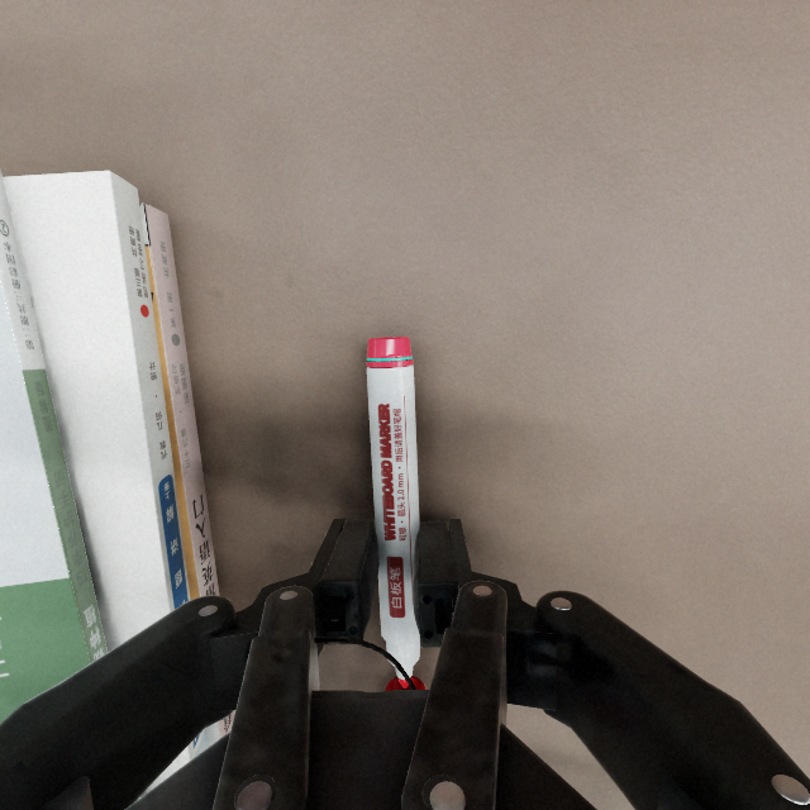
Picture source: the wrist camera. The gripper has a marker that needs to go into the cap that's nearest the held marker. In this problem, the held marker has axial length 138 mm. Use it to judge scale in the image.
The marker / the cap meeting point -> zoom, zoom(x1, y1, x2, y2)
zoom(350, 620, 480, 750)
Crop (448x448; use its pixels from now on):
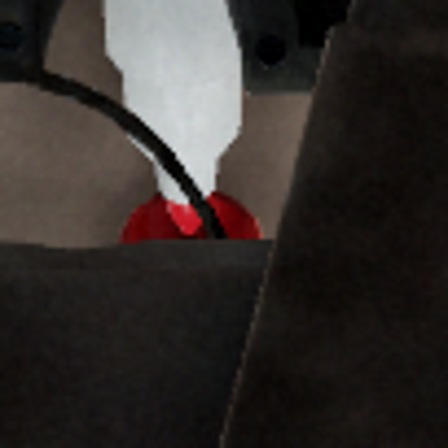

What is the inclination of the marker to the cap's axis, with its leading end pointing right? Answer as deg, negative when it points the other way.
0

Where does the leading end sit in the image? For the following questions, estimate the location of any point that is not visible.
(189, 229)

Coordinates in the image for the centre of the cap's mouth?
(189, 237)

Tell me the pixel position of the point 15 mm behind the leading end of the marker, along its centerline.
(183, 113)

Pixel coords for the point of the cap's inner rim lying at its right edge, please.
(249, 233)

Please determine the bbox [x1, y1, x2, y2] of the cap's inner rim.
[130, 194, 248, 283]

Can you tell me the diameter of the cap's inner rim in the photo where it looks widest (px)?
119 px

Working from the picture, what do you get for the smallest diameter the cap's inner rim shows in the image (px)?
88 px

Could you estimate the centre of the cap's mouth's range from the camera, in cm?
22.0 cm

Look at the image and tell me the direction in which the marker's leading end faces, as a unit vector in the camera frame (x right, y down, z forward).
[0.04, 0.98, 0.17]

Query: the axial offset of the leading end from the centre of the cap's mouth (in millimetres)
2.4 mm

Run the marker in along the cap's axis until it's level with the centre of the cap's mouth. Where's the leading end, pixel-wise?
(190, 248)

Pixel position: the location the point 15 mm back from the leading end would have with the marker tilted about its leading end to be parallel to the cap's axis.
(183, 111)
